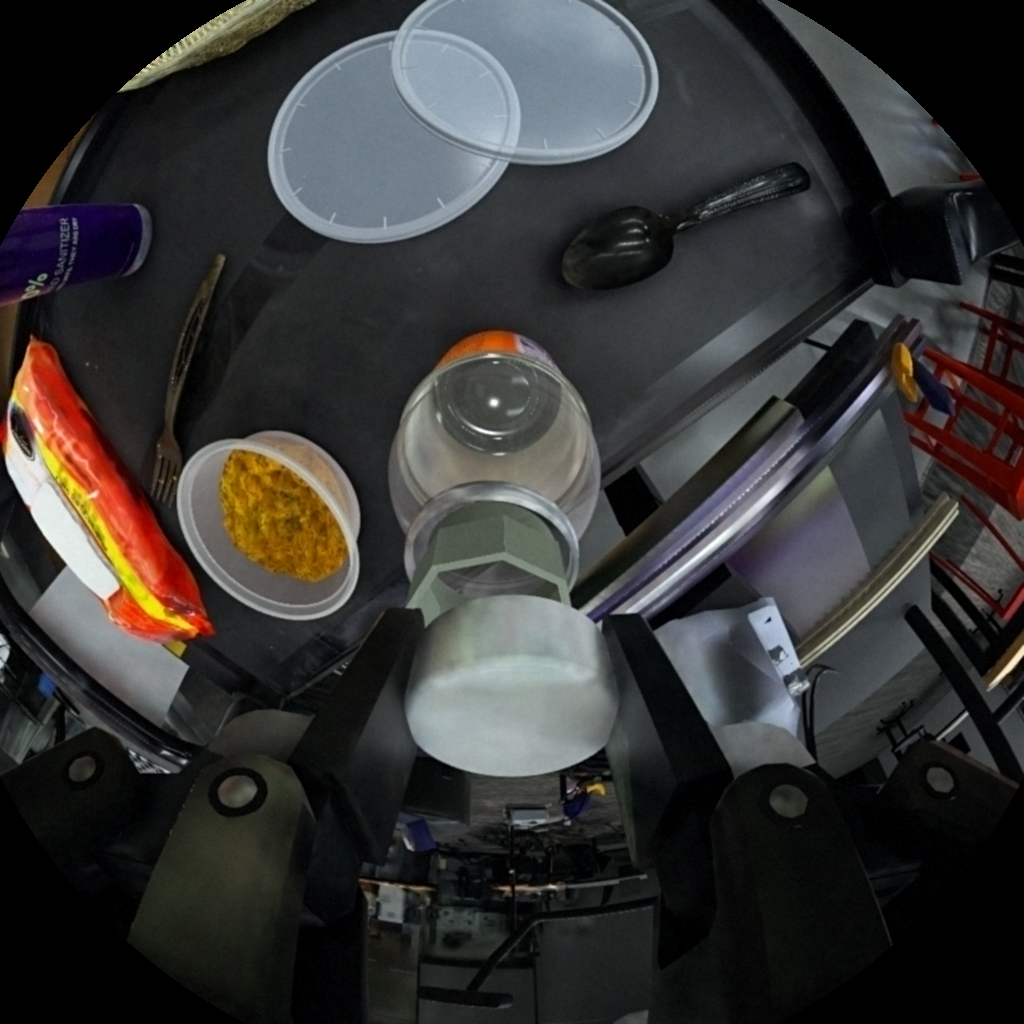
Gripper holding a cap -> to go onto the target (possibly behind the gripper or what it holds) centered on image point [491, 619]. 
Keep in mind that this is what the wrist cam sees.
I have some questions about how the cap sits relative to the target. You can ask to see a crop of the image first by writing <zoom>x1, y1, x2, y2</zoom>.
<zoom>360, 540, 660, 840</zoom>
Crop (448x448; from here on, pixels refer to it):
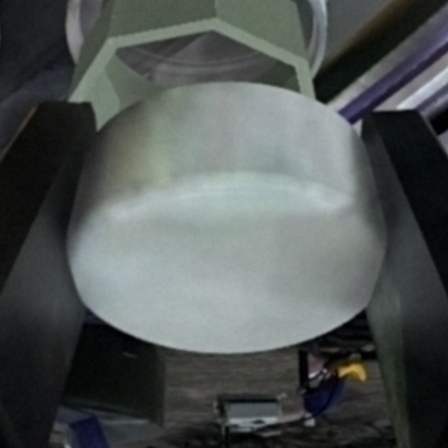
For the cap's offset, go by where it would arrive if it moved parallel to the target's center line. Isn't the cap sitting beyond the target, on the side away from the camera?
Yes
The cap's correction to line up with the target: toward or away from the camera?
Toward
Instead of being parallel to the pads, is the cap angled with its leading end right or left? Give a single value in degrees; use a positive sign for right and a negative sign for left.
-1
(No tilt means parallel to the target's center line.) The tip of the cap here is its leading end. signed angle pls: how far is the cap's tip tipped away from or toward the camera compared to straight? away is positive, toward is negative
+5°
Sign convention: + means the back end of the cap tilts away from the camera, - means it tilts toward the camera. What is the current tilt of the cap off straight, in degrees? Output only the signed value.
-5
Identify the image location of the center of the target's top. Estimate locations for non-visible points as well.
(195, 118)
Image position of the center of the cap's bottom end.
(227, 192)
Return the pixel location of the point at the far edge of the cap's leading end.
(225, 270)
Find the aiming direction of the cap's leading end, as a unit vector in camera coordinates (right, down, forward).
[-0.01, -0.46, 0.89]
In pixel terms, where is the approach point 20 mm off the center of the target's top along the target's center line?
(192, 276)
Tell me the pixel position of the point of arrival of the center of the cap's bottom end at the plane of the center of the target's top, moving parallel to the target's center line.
(226, 164)
